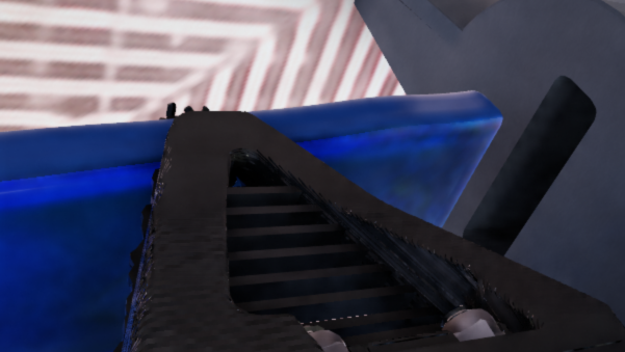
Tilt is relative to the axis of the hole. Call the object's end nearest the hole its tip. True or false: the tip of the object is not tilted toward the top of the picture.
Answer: False

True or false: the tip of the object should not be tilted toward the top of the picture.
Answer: True

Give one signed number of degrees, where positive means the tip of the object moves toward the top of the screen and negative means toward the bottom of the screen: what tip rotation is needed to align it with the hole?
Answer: -7

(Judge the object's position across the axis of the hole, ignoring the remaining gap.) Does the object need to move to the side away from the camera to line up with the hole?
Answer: No

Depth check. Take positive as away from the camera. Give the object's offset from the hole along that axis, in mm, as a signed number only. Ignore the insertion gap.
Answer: +2.8

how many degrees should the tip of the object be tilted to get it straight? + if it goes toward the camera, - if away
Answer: +7°

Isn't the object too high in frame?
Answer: No

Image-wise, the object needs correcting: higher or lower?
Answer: Higher

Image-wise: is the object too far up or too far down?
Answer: Too far down
